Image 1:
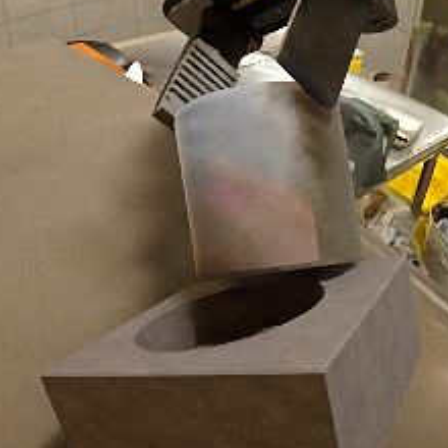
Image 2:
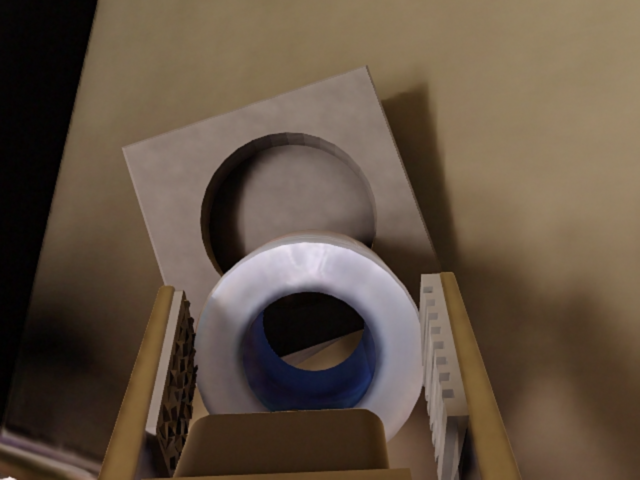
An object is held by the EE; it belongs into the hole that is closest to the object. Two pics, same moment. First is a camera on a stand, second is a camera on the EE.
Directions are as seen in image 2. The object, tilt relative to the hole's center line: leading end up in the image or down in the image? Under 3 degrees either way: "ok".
up

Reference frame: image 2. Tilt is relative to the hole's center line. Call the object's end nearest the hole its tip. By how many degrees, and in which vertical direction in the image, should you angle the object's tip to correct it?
10.1° down

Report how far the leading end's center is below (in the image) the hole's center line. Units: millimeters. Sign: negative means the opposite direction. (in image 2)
32.5

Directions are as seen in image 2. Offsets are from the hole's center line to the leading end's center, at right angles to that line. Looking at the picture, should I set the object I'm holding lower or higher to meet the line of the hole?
higher

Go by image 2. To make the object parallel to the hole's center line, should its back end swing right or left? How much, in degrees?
left, 0.8 degrees

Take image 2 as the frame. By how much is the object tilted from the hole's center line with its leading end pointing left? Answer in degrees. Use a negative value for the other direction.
0.8

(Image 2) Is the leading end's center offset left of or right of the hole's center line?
right

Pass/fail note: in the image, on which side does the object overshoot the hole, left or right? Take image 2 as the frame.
Right

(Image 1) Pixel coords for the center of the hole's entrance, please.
(228, 311)

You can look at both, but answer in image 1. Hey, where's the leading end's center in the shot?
(279, 260)

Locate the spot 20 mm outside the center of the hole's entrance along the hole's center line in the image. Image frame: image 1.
(209, 244)

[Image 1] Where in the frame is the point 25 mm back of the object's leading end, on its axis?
(268, 187)

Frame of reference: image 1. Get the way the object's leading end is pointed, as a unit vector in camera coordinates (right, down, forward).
[0.15, 0.97, 0.18]

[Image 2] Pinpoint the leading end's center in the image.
(313, 320)

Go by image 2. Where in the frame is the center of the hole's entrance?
(288, 218)

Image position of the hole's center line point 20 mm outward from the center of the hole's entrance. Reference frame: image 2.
(283, 207)

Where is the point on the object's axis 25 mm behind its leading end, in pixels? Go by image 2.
(311, 335)

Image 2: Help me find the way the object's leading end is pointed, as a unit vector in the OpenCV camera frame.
[0.01, -0.05, 1.00]

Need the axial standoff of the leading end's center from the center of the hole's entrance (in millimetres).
5.2 mm

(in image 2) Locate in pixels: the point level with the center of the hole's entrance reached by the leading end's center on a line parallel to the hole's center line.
(314, 320)

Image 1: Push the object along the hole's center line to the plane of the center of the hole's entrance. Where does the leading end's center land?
(282, 275)
